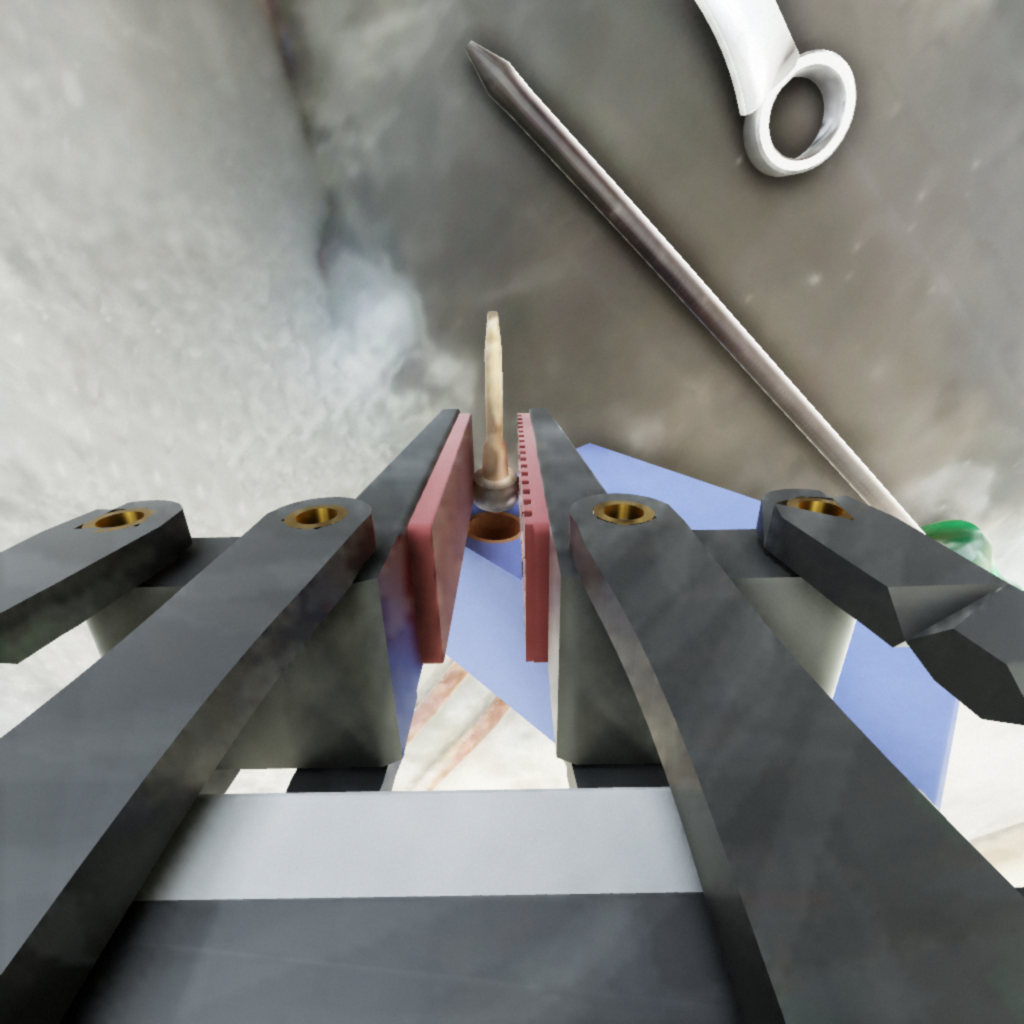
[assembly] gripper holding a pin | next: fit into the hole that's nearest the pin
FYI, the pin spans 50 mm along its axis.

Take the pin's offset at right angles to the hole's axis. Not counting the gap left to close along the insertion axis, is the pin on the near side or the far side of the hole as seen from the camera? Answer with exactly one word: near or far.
far

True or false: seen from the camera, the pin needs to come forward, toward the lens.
True

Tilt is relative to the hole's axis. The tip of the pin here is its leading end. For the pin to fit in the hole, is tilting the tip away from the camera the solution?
No

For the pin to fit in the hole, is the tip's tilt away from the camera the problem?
Yes

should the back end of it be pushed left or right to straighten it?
right

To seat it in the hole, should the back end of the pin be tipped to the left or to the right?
right
